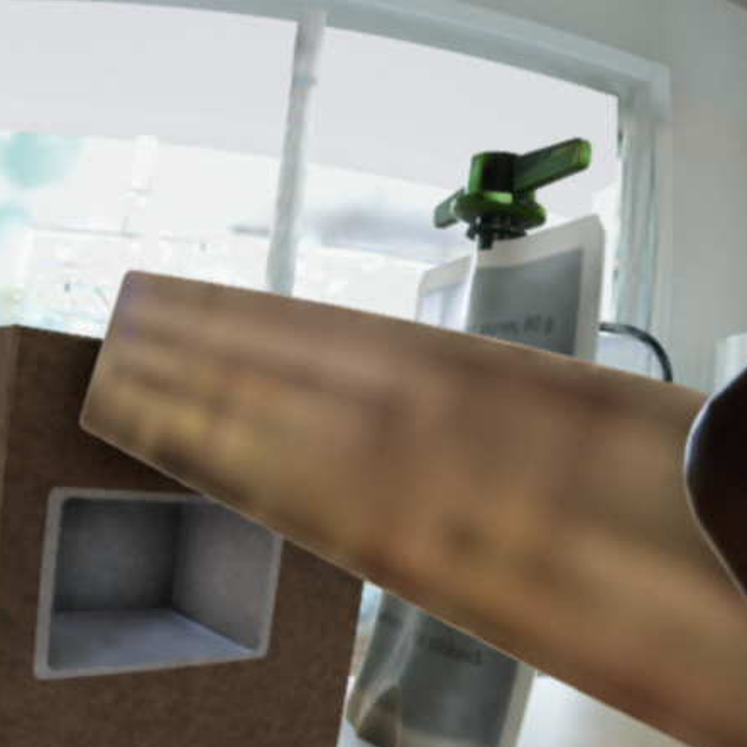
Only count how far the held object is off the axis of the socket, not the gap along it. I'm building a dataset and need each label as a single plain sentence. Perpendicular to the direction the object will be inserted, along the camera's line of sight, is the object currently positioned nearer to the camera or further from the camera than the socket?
It is positioned nearer to the camera.

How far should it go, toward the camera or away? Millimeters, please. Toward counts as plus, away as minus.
-4.6 mm

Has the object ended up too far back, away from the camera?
No

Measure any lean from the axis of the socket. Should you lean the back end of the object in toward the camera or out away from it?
toward

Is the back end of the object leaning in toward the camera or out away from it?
away

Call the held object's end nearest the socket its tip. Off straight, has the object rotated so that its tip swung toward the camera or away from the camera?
Toward the camera

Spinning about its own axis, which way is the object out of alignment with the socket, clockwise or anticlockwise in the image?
It's out clockwise.

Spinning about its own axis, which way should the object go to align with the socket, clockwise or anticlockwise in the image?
It should go anticlockwise.

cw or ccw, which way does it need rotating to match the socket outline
ccw

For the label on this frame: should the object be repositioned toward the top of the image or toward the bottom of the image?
Bottom

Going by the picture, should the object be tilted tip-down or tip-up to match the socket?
tip-down
